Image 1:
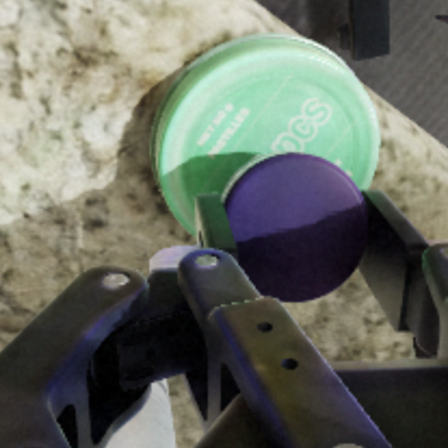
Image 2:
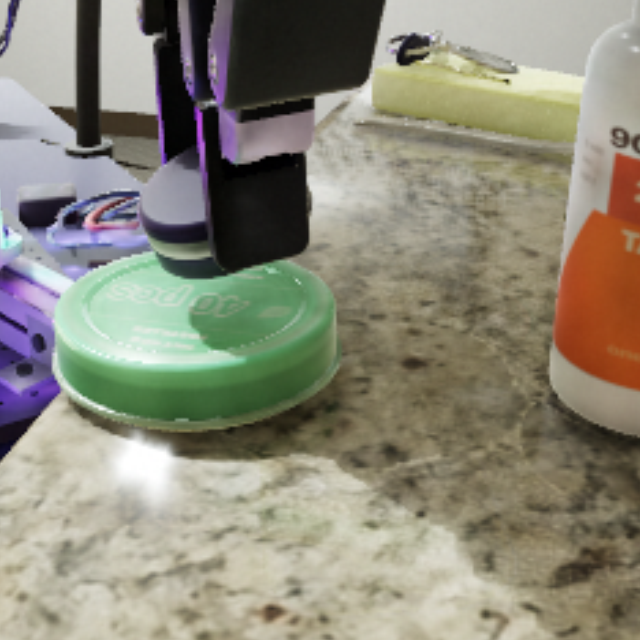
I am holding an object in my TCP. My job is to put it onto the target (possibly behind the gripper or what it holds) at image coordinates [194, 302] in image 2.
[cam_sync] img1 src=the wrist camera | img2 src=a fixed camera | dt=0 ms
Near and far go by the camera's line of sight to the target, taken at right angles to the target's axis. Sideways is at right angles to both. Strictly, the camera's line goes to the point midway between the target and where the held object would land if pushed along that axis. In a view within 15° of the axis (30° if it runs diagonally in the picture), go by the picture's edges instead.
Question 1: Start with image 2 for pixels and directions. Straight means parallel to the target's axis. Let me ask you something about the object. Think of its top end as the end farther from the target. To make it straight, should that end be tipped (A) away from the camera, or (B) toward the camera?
A
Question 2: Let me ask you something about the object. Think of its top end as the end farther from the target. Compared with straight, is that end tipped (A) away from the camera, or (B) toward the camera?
B
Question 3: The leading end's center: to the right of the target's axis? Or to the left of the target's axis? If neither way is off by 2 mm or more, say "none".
Right
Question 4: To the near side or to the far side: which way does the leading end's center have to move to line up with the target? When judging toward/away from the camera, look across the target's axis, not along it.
Near side
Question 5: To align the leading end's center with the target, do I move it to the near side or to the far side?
Near side
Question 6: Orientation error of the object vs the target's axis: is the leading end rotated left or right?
Right
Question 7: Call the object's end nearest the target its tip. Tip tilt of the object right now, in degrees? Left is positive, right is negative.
-19°
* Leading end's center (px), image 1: (285, 221)
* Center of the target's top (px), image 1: (271, 161)
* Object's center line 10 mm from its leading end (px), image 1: (292, 226)
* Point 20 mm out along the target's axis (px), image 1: (290, 191)
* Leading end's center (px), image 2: (234, 225)
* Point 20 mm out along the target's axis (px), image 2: (191, 222)
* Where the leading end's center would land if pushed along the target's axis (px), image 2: (235, 296)
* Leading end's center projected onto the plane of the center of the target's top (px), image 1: (269, 191)
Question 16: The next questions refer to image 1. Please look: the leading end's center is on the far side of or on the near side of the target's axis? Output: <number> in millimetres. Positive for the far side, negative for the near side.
+9
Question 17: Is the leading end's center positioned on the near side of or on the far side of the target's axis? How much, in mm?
Far side, 9 mm
